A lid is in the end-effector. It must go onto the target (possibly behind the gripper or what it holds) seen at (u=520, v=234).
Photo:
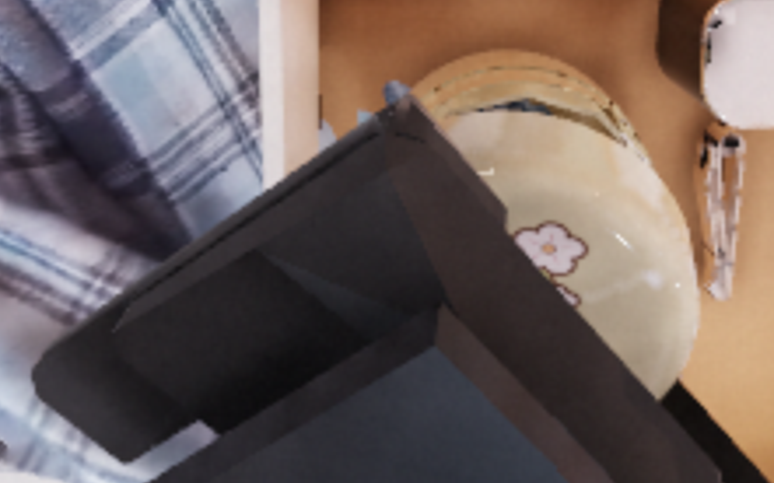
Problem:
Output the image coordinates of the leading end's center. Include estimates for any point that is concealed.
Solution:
[512, 262]
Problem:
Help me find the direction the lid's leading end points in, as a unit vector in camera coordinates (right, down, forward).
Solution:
[0.10, -0.45, 0.89]
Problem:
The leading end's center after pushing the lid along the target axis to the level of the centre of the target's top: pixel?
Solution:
[504, 226]
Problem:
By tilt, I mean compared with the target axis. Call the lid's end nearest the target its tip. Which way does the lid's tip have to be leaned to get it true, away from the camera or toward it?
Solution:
Away
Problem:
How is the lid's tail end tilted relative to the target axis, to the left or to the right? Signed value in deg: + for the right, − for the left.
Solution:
-14
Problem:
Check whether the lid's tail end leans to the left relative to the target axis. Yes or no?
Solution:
Yes
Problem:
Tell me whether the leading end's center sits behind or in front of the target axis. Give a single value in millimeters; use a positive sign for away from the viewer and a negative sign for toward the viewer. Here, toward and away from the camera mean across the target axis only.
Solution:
-3.1
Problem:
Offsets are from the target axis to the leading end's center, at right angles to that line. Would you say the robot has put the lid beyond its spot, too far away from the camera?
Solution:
No
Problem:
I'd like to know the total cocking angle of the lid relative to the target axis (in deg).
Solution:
18
